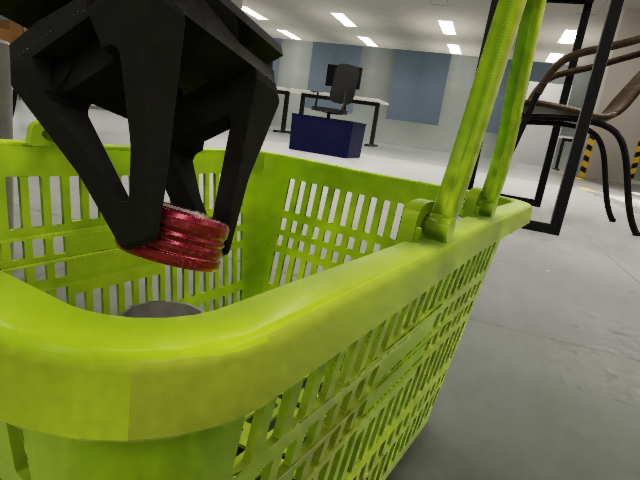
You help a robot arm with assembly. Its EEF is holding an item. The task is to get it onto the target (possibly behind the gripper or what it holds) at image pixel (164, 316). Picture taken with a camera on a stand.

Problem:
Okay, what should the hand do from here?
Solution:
Swing the item's rear end 11° left and 10° to the near side, pivoting on its leading end. Then guide it straight on.
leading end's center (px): x=167, y=258
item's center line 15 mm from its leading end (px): x=178, y=220
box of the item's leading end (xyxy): [113, 245, 218, 273]
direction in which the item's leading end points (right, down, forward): [-0.27, 0.96, 0.01]
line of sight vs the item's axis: 83°
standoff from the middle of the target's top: 23 mm
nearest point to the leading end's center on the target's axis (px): x=168, y=259
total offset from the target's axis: 0 mm
